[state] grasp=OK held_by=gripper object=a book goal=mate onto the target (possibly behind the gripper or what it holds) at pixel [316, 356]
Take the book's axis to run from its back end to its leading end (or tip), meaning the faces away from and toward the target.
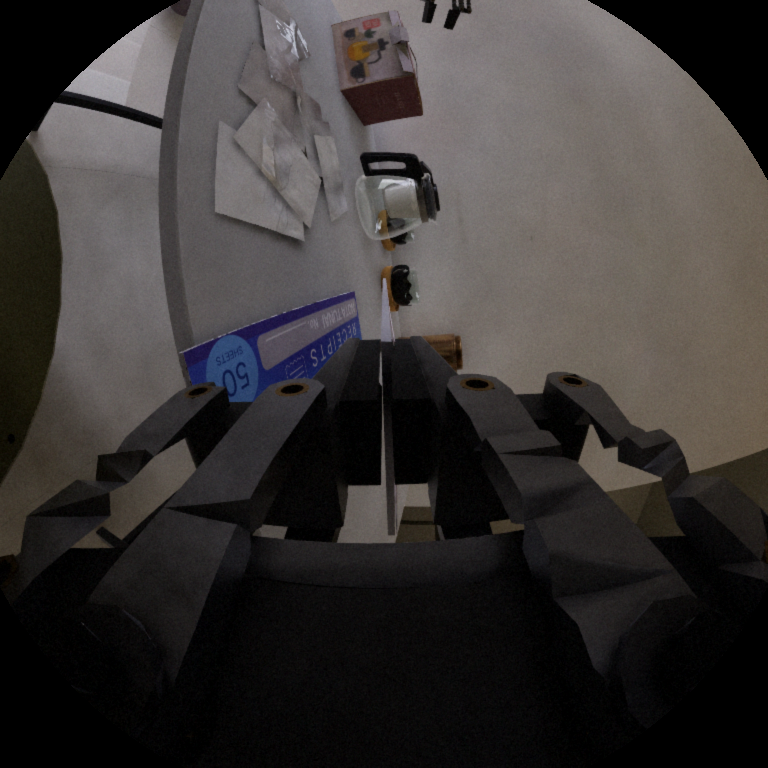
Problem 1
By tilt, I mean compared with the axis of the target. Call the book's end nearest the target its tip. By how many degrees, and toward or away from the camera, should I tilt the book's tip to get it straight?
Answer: 13 degrees, away from the camera.
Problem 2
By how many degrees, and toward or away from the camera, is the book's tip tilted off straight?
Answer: 13 degrees, toward the camera.
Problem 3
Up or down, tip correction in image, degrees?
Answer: Down 3°
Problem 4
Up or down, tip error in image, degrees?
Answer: Up 3°
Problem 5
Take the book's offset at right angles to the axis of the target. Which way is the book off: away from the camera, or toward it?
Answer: toward
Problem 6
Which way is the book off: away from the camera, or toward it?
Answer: toward
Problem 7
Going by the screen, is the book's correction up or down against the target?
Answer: The correction is down on the screen.
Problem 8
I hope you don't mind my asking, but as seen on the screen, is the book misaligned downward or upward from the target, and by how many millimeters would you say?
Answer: Upward, 2 mm
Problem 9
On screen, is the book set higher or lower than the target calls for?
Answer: higher
